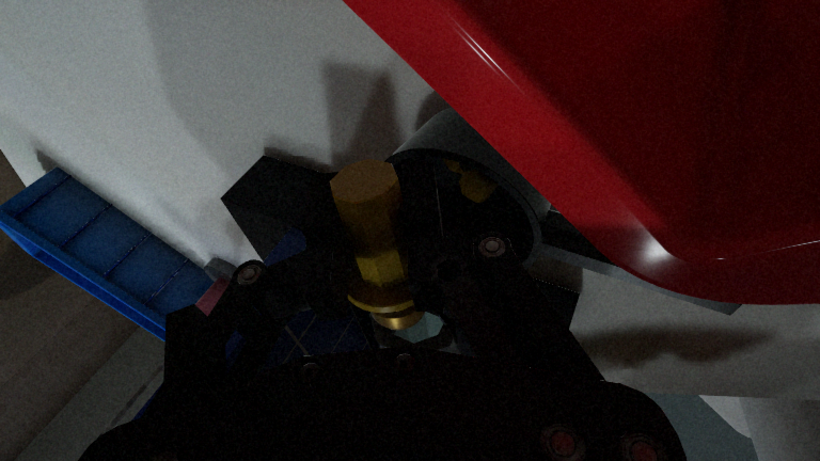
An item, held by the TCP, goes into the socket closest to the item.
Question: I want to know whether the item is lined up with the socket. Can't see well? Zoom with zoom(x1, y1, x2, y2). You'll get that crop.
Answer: zoom(250, 130, 560, 440)
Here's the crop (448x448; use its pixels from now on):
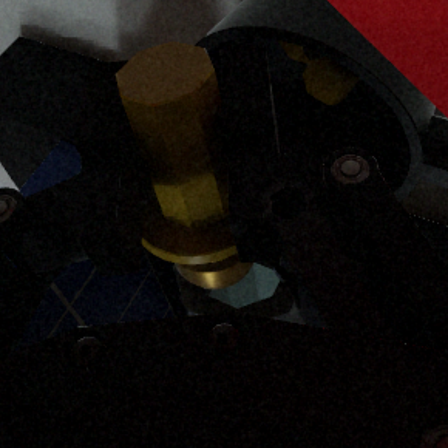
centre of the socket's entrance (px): (240, 262)
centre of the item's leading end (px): (218, 260)
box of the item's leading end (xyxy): [182, 230, 255, 292]
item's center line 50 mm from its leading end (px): (166, 80)
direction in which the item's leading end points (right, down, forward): [0.15, 0.70, 0.70]
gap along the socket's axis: 0.0039 m
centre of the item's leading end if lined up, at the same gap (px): (238, 253)
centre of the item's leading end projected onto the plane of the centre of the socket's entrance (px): (221, 268)
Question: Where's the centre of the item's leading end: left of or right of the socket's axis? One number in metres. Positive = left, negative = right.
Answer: 0.0044
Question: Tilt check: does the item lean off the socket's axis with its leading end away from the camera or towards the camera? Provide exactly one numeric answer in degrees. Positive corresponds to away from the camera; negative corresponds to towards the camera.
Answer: -6
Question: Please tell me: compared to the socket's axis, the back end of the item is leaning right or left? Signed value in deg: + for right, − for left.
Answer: -1
